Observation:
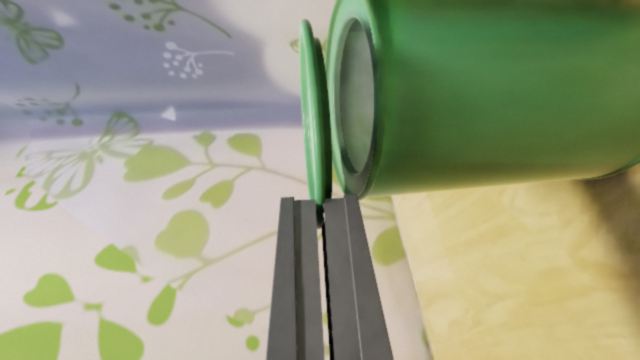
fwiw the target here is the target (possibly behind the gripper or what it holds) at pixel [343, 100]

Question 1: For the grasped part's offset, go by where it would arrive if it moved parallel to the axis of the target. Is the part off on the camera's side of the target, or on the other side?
the camera's side
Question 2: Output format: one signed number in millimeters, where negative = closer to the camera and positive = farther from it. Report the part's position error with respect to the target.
-21
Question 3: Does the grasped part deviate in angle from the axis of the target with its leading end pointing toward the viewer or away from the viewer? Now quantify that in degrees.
Toward, 5°
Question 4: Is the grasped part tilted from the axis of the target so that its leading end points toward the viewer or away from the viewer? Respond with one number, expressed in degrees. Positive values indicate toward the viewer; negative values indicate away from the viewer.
5
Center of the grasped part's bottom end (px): (320, 128)
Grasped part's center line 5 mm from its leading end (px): (309, 129)
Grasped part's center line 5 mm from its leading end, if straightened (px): (309, 129)
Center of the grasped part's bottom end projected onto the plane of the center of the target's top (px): (355, 126)
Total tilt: 5°
